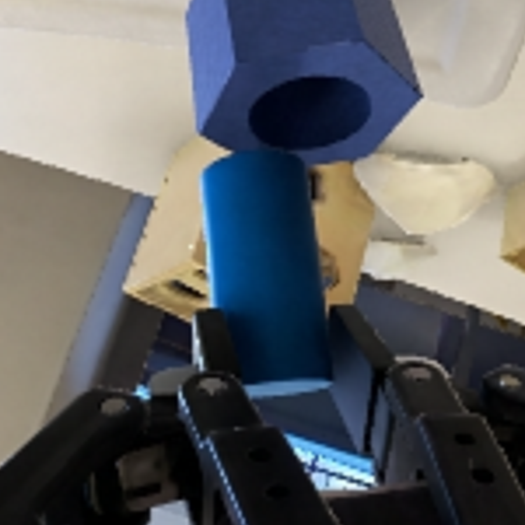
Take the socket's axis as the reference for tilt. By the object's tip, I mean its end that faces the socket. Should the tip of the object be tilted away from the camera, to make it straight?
Yes
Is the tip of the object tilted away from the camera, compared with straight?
No
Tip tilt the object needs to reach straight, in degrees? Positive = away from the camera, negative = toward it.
+6°
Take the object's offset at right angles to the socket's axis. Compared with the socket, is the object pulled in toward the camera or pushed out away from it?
Pushed out
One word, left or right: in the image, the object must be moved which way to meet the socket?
right
